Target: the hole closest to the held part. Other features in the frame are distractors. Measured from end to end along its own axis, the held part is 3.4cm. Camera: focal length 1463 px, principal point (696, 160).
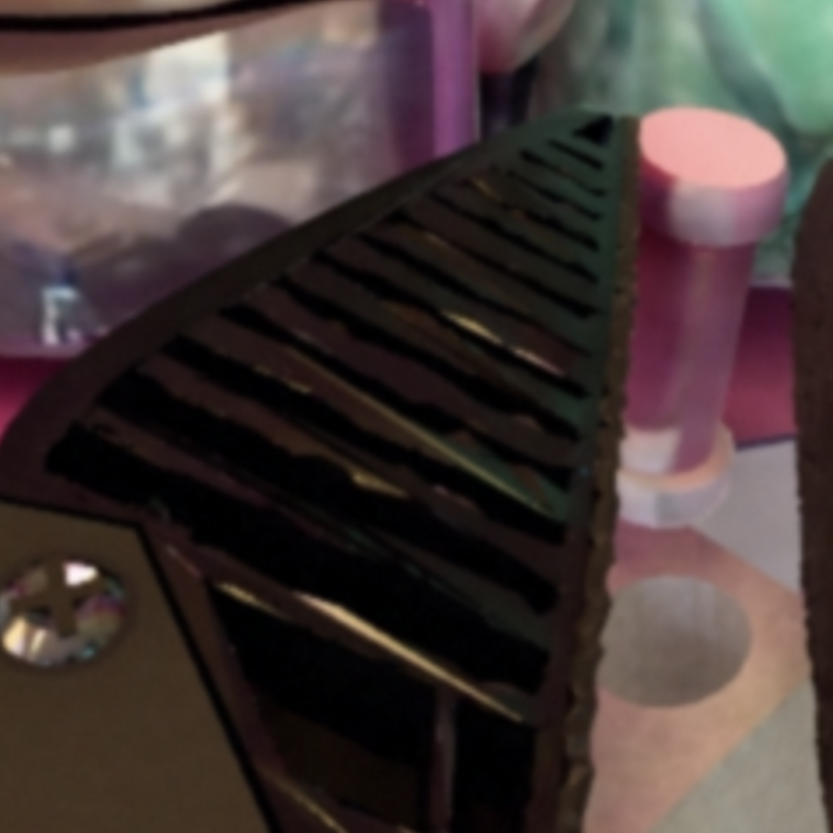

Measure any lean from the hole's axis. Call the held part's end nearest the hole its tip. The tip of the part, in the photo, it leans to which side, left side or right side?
left
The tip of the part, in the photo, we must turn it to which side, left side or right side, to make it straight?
right
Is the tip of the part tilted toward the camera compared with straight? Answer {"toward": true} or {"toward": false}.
{"toward": false}
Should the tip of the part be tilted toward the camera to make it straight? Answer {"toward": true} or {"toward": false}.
{"toward": true}
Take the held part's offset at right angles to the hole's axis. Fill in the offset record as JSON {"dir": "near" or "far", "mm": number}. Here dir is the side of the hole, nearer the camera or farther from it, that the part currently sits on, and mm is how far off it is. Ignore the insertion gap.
{"dir": "far", "mm": 2.8}
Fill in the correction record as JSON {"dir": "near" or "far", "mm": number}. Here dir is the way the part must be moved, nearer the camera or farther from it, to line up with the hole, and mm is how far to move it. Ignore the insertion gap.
{"dir": "near", "mm": 2.8}
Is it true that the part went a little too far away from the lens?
Yes
